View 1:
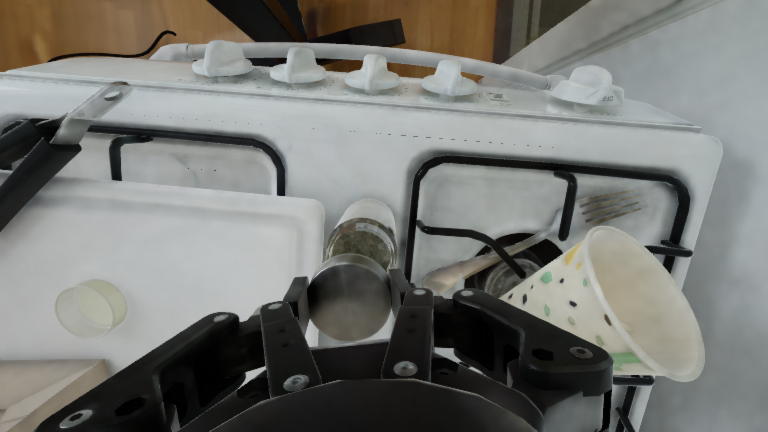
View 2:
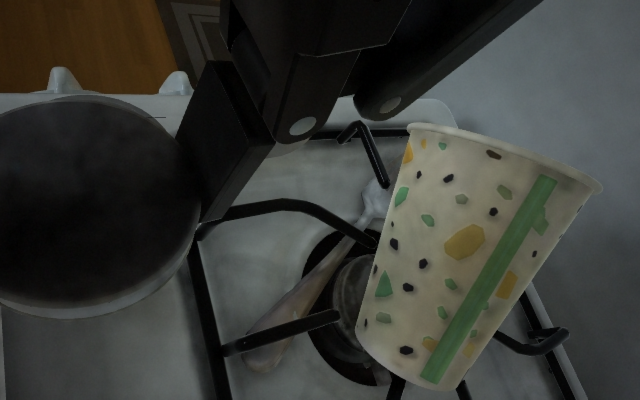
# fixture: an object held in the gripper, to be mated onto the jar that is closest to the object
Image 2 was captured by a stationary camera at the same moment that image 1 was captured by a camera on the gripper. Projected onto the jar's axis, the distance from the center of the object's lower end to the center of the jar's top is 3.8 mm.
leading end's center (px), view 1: [351, 291]
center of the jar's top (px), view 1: [359, 261]
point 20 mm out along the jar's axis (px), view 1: [356, 275]
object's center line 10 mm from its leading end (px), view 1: [349, 300]
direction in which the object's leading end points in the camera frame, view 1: [0.02, -0.20, 0.98]
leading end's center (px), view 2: [89, 216]
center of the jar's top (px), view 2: [97, 158]
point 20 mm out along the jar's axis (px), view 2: [92, 111]
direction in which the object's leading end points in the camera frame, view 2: [-0.42, 0.40, 0.81]
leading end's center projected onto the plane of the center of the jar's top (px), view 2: [90, 222]
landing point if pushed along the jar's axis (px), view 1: [352, 288]
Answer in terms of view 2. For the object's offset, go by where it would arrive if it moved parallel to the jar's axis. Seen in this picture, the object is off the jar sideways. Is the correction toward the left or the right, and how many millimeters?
Toward the right, 3.0 mm
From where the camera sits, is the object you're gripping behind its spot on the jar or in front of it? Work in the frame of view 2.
In front
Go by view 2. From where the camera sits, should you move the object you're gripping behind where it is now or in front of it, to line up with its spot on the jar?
Behind
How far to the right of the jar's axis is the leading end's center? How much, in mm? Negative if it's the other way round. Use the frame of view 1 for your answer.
-0.7
